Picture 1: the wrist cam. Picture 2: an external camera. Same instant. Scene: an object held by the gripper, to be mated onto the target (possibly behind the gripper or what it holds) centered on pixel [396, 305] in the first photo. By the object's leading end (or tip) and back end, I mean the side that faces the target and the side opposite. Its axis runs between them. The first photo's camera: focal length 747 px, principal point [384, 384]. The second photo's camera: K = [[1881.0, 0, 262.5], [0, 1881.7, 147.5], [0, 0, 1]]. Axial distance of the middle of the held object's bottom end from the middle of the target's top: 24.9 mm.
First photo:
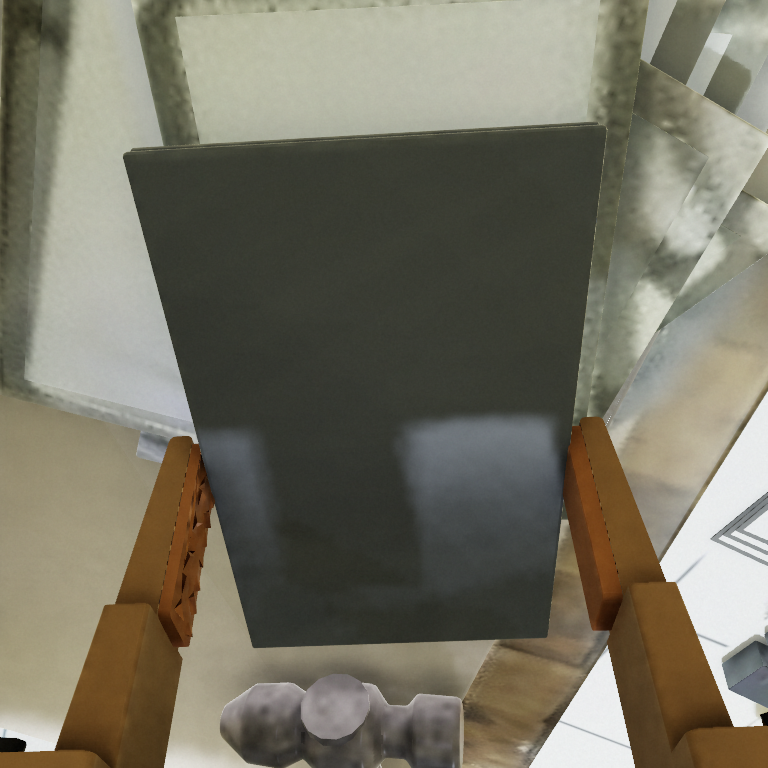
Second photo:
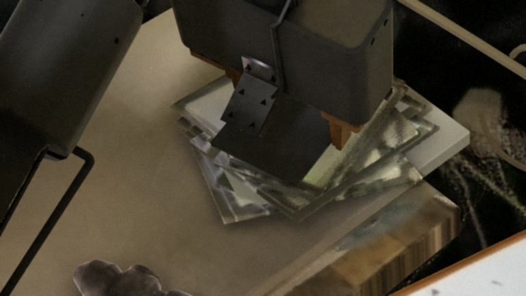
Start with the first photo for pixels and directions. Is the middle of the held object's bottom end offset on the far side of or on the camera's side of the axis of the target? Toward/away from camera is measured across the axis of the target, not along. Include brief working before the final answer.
The first photo: leading end at [385, 443], target at [396, 305]
The second photo: leading end at [297, 110], target at [311, 122]
Let g be the gap along the axis, d the offset away from the first photo's camera, and s the offset to the right in the first photo
s ≈ 3.8 mm
In the first photo it looks 25.1 mm out along the axis: 0.49 g + 0.87 d - 0.02 s = 25.1
In the second photo it looks 9.1 mm out along the axis: 0.72 g - 0.46 d - 0.52 s = 9.1
Solving: g = 24.9 mm, d = 14.9 mm
Answer: far side

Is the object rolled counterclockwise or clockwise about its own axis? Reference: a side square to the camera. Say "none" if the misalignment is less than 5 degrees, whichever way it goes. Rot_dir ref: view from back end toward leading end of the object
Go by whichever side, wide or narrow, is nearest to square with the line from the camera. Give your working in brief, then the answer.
Across its leading end, its midline runs from [205, 451] to [567, 435]
Square to the camera, that would run from [203, 444] to [566, 443]
So it's rolled about 3° counterclockwise
Answer: none

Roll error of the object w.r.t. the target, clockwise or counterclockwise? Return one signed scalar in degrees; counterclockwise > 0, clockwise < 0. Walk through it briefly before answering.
Across its leading end, its midline runs from [205, 451] to [567, 435]
Matched to the target, that would run from [205, 452] to [567, 435]
So it's rolled about 0°
Answer: 0

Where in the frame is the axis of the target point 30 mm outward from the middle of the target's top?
[374, 390]

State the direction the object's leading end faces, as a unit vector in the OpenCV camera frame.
[0.00, -0.59, 0.81]

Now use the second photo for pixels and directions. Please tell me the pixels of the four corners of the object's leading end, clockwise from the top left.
[299, 38], [383, 76], [296, 187], [209, 145]

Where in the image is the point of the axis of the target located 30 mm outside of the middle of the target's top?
[308, 90]

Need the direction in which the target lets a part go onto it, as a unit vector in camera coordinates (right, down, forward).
[0.09, 0.71, 0.70]

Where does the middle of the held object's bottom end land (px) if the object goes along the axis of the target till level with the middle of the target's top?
[300, 136]

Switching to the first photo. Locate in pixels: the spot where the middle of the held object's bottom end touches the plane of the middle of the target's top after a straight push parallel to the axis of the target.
[400, 370]
